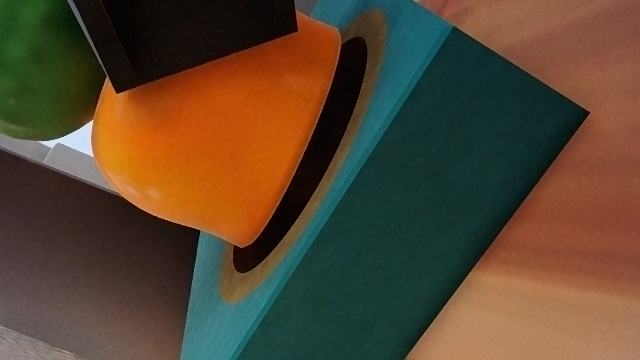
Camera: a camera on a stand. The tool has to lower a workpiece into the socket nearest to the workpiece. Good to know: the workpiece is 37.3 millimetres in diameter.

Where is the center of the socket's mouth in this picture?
(294, 152)
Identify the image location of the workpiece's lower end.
(290, 139)
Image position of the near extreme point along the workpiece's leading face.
(307, 148)
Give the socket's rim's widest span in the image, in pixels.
264
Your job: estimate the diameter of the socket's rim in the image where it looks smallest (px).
61
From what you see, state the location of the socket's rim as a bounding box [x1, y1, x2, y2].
[233, 36, 367, 272]
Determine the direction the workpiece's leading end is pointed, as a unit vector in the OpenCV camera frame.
[0.90, 0.39, 0.20]
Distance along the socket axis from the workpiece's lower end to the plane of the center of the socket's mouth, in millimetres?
2 mm
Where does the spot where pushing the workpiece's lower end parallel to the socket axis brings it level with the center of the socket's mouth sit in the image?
(301, 145)
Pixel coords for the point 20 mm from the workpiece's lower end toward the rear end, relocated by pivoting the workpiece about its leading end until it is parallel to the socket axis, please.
(173, 77)
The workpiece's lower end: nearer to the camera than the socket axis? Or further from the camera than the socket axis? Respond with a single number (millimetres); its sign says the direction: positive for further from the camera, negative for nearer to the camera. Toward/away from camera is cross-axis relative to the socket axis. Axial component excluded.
-2
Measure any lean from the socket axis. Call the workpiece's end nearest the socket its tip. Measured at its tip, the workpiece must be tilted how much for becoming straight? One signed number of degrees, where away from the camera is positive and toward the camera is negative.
+5°
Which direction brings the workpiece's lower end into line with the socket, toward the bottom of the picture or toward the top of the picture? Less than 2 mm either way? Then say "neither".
neither
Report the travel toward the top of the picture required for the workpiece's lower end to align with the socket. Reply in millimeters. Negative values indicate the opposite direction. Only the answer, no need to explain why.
-2
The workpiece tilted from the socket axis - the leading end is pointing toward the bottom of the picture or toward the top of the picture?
Up
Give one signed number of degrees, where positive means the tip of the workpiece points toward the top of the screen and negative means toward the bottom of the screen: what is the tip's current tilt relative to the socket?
4
